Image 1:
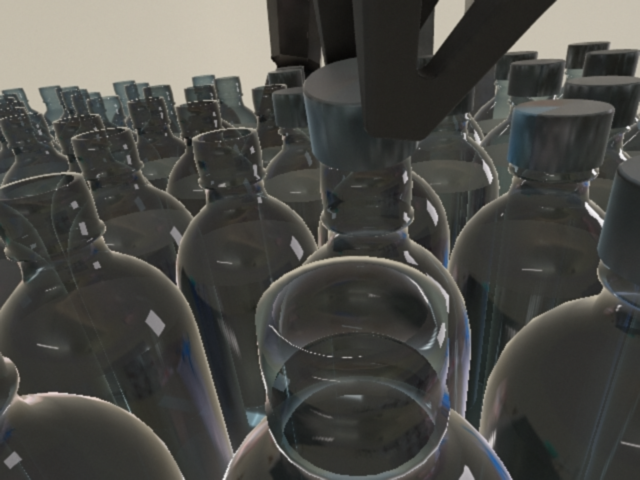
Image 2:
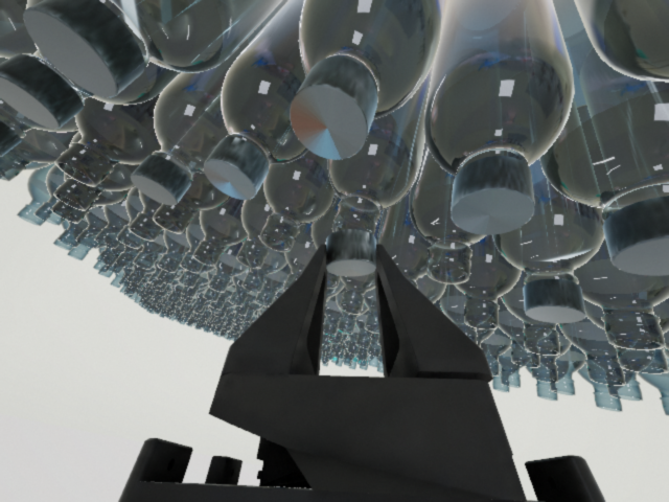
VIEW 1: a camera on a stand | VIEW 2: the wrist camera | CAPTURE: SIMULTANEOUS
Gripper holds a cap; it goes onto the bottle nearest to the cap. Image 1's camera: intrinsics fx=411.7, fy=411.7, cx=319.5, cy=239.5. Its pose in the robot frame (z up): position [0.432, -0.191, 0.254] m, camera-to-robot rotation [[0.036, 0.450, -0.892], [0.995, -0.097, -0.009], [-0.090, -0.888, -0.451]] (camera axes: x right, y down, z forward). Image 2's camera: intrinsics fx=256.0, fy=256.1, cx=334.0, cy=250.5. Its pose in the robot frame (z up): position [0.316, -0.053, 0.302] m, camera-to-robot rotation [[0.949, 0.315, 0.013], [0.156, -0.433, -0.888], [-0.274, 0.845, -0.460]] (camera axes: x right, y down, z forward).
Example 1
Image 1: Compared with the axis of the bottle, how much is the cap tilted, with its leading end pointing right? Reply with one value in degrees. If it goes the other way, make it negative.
+1
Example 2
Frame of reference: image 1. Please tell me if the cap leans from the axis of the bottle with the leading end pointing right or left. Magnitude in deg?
Right, 1°
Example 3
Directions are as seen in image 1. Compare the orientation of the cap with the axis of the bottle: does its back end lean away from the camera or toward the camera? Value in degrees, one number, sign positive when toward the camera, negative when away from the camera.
+16
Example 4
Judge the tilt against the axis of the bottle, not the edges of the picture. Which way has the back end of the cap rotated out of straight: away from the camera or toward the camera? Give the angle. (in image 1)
Toward the camera, 16°
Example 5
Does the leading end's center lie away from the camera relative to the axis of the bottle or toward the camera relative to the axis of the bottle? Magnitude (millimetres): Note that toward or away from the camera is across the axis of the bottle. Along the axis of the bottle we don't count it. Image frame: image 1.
0 mm
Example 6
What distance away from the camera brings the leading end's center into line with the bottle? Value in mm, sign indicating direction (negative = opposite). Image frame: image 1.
0
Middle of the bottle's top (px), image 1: (364, 158)
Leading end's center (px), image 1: (364, 141)
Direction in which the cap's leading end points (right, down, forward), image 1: [0.13, 0.73, 0.67]
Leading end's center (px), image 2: (350, 240)
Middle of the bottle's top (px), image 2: (352, 234)
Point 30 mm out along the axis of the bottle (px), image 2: (338, 280)
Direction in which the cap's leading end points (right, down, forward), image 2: [0.02, -0.92, 0.40]
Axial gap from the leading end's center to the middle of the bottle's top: 5 mm
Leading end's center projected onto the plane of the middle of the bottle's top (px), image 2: (352, 234)
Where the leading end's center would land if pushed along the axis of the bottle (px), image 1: (365, 158)
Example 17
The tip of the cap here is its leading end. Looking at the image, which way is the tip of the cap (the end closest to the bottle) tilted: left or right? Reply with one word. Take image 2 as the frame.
left
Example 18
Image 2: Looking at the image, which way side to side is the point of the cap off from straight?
Left
